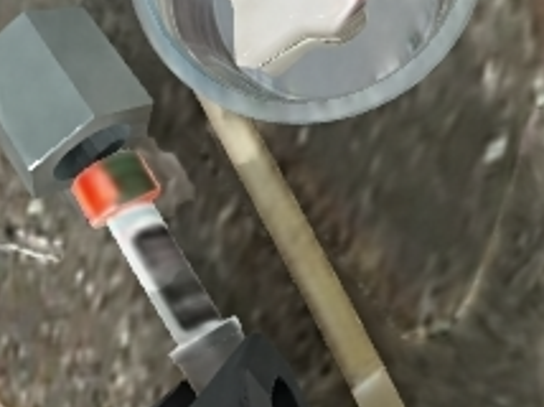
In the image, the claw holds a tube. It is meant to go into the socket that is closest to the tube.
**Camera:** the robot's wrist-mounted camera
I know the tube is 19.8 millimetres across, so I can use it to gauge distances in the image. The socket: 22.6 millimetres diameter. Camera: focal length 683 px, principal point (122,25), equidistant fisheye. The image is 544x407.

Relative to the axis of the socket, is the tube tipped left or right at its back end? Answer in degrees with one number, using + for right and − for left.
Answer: -4
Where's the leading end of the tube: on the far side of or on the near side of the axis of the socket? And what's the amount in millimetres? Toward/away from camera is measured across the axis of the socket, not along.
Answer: 8 mm to the far side
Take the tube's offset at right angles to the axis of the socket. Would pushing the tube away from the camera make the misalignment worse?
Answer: Yes
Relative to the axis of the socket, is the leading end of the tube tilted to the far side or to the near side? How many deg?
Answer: 5 degrees to the near side
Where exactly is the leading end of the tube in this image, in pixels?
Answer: (103,167)
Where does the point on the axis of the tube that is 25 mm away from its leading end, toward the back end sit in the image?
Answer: (151,250)
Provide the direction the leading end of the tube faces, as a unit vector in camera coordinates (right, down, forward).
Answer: [-0.49, -0.78, 0.39]
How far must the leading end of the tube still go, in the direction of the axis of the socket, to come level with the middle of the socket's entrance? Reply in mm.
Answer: 2 mm
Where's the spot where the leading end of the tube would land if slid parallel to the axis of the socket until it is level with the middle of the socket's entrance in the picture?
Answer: (99,160)
